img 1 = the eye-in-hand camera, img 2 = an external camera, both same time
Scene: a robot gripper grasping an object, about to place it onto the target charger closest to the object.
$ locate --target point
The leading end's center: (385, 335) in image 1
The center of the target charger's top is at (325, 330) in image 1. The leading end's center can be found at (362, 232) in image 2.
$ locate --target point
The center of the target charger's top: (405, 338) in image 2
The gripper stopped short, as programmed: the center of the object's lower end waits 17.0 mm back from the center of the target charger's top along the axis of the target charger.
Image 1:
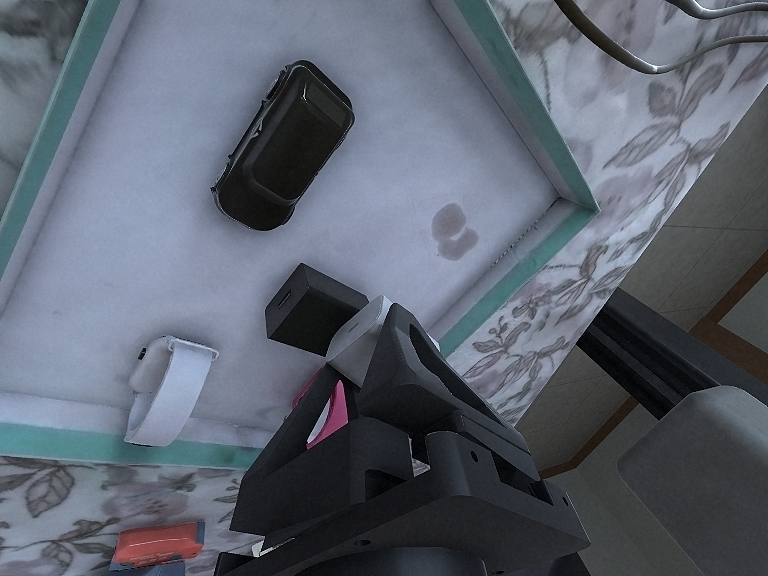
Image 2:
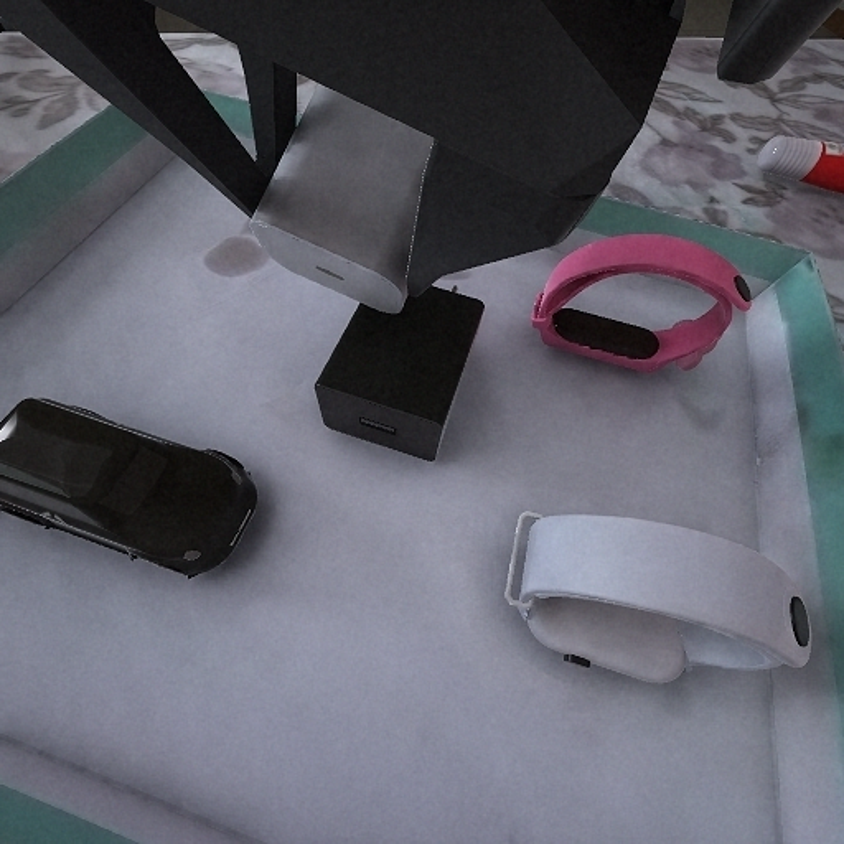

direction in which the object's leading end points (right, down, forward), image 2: [-0.09, 0.07, 0.99]
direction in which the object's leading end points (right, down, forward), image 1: [0.07, -0.48, 0.87]
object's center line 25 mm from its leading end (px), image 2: (358, 182)
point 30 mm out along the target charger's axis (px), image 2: (410, 262)
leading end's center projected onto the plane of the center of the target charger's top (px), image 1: (375, 316)
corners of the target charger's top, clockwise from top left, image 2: (378, 268), (485, 300), (439, 424), (313, 382)
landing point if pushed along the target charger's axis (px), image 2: (365, 274)
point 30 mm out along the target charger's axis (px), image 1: (336, 368)
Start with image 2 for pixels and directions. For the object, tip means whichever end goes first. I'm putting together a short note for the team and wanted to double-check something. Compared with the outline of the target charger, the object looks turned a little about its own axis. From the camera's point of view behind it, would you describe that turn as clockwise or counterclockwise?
Clockwise
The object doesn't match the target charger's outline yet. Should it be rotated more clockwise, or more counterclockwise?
It should be rotated more counterclockwise.
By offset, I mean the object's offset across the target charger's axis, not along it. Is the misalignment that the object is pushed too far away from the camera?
Yes
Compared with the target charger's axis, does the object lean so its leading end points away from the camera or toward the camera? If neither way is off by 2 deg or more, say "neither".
away
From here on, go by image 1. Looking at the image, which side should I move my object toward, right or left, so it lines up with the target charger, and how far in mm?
Left, 30.9 mm
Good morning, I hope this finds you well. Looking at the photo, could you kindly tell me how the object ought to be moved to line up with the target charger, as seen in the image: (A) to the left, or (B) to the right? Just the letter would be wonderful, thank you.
A
